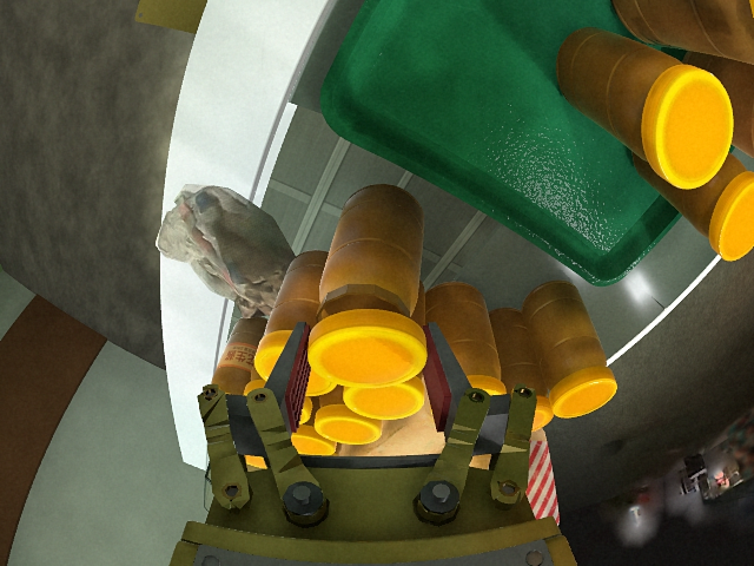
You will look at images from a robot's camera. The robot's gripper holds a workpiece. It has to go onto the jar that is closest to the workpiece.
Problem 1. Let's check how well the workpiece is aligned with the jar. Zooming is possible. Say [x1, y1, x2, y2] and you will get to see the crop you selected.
[280, 210, 460, 390]
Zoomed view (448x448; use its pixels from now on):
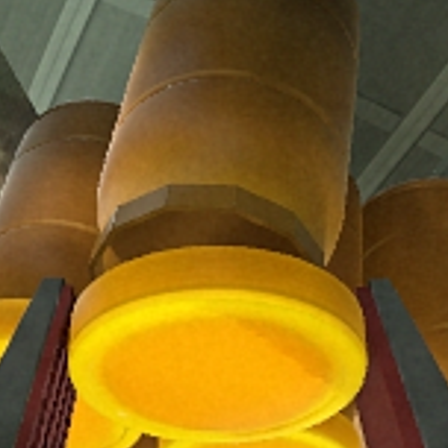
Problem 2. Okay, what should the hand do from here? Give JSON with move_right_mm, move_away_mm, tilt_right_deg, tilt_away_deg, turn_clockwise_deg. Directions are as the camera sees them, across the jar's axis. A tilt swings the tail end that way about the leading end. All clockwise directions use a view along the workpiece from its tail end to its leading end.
{"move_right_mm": -3.5, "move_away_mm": 4.9, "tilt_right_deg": -5, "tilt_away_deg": -6, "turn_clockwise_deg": 0}
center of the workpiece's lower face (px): (217, 336)
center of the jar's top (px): (205, 292)
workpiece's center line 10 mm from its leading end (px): (217, 379)
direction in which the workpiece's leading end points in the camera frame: [-0.02, -0.73, 0.69]
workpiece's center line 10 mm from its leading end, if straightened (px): (213, 376)
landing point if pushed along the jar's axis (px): (223, 279)
